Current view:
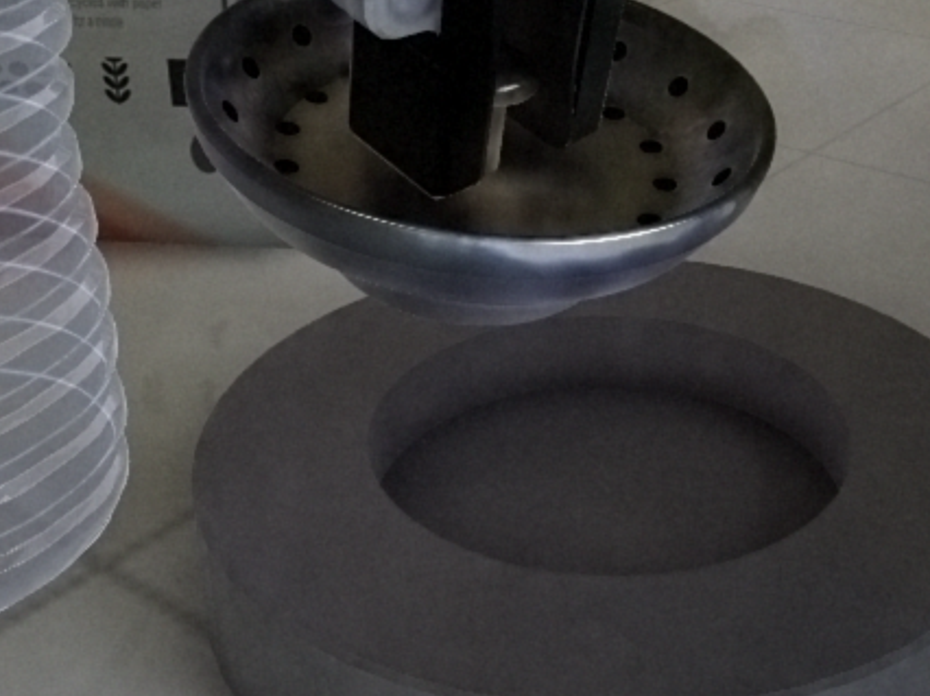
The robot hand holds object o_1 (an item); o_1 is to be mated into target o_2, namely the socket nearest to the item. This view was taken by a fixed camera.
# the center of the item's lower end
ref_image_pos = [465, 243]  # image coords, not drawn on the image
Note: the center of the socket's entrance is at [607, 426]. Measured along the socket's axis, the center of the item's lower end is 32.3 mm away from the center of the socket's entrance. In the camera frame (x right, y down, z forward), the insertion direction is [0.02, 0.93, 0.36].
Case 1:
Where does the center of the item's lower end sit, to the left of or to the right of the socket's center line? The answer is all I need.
left

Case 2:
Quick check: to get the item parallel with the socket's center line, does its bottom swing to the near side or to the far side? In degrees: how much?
near side, 8 degrees

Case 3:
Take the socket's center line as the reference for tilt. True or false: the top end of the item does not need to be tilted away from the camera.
False

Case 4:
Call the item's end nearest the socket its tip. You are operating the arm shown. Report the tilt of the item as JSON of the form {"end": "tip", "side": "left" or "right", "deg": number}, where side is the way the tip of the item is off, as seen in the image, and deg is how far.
{"end": "tip", "side": "left", "deg": 8}

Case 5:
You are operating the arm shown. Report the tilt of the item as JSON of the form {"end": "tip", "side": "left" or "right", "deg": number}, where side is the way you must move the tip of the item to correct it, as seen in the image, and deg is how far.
{"end": "tip", "side": "right", "deg": 8}

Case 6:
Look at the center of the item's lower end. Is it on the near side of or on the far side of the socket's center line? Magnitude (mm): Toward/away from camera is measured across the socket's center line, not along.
near side, 3.0 mm
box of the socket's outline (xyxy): [367, 316, 851, 575]
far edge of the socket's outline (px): [597, 315]
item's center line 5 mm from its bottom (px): [468, 213]
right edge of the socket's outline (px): [847, 423]
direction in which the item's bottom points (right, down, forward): [-0.12, 0.86, 0.49]
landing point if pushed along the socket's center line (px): [471, 439]
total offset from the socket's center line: 20.8 mm
